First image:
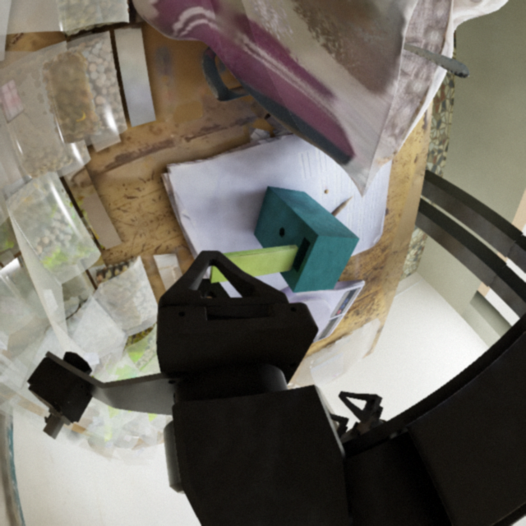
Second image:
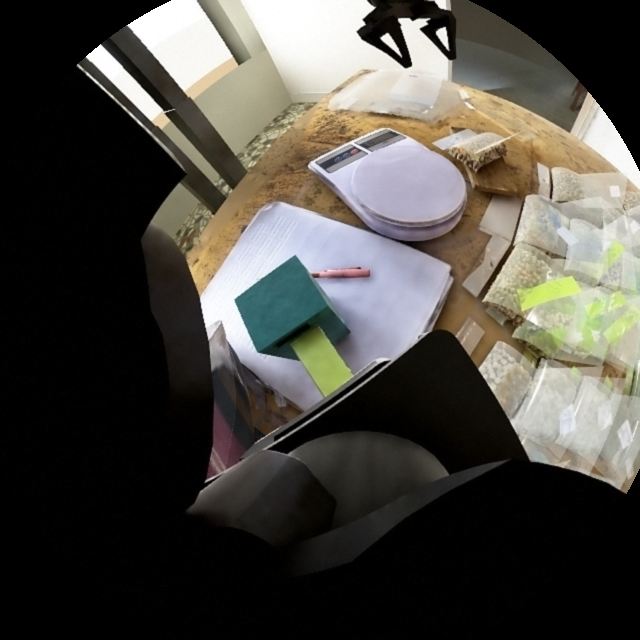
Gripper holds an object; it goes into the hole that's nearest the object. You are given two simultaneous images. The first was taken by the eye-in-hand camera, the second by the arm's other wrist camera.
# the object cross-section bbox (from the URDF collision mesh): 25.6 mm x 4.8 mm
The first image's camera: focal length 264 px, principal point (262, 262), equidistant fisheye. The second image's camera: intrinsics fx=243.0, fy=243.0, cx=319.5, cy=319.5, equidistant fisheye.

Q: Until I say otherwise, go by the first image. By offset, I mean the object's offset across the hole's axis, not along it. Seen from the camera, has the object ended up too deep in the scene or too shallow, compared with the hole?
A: Too deep
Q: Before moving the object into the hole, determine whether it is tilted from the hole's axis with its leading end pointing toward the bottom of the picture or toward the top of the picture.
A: up
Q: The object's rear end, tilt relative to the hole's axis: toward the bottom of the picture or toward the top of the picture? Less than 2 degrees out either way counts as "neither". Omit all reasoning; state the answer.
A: down
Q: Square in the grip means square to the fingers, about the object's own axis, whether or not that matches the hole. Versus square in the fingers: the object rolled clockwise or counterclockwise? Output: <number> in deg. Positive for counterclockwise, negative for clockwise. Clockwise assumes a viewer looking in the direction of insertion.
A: -1
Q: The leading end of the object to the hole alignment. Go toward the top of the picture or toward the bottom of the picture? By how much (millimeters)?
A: up, 2 mm
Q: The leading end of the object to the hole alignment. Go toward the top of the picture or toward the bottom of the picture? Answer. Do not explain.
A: up
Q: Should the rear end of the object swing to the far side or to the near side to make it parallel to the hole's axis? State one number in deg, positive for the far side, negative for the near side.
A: 1
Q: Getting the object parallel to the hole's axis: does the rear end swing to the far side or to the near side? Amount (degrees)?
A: far side, 1 degree
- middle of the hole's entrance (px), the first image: (300, 255)
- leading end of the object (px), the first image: (292, 257)
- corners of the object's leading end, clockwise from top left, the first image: (295, 244), (298, 247), (290, 270), (287, 267)
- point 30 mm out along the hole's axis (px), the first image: (270, 254)
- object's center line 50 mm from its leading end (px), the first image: (242, 265)
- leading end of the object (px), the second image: (304, 334)
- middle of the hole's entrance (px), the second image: (291, 336)
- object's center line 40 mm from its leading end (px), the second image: (333, 378)
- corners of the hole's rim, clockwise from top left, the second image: (272, 346), (307, 323), (311, 326), (278, 348)
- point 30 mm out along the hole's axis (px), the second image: (311, 371)
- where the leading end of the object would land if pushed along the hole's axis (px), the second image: (302, 332)
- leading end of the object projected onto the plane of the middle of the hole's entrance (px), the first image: (294, 257)
